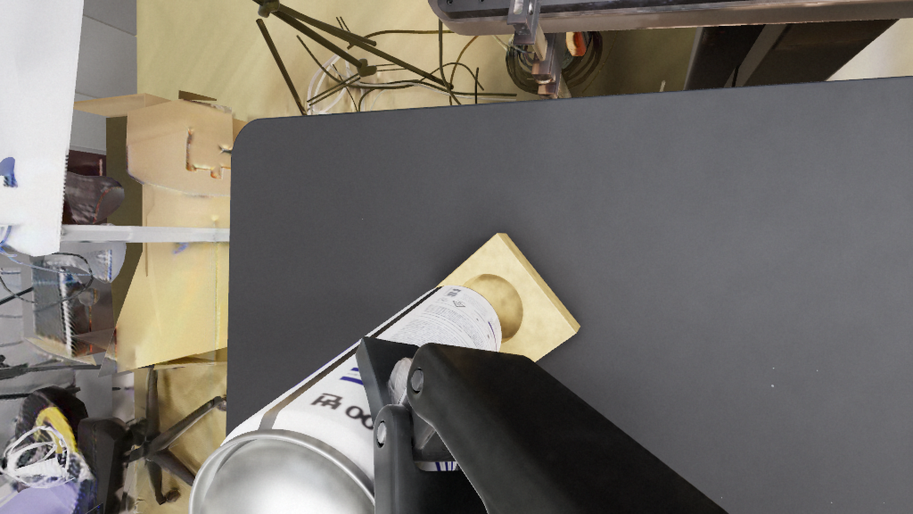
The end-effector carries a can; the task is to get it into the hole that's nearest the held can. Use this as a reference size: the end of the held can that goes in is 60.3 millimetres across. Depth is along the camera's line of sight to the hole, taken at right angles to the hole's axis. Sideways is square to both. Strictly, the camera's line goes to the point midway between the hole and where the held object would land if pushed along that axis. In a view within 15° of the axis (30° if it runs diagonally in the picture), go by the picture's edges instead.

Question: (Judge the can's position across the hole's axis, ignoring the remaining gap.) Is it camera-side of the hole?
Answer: Yes.
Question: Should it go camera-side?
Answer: No.
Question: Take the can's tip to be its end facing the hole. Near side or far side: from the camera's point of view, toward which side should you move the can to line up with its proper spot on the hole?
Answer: Far side
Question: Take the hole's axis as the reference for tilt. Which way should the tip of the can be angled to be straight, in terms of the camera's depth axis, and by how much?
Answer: Toward the camera, 7°
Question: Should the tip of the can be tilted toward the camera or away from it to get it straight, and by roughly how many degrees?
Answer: Toward the camera, 7°
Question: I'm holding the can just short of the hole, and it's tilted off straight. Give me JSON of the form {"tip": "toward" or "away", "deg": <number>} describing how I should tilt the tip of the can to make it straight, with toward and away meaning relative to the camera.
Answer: {"tip": "toward", "deg": 7}
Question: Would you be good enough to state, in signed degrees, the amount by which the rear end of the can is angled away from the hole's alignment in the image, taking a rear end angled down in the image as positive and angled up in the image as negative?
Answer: +9°
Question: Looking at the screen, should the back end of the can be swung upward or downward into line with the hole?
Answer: upward
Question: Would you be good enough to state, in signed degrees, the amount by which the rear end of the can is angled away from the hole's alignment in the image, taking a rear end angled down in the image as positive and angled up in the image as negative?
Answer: +9°
